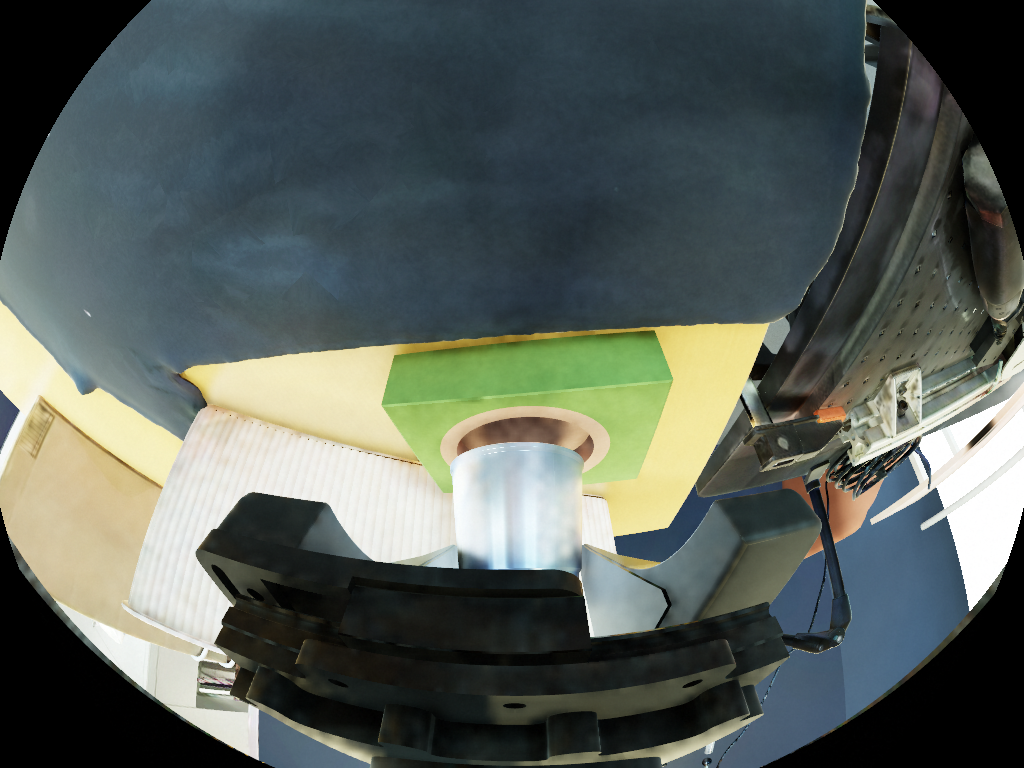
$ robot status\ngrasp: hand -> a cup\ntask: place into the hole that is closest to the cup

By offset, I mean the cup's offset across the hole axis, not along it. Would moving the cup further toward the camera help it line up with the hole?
No
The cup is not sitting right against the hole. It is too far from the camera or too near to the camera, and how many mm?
Too near to the camera, by 3.5 mm.
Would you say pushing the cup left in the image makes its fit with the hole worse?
Yes
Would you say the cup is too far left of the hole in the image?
Yes
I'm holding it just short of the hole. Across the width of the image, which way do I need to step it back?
To the right.
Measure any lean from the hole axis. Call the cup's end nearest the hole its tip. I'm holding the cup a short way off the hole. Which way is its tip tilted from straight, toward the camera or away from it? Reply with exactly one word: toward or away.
toward
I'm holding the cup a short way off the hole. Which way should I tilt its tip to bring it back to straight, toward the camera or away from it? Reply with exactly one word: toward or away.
away
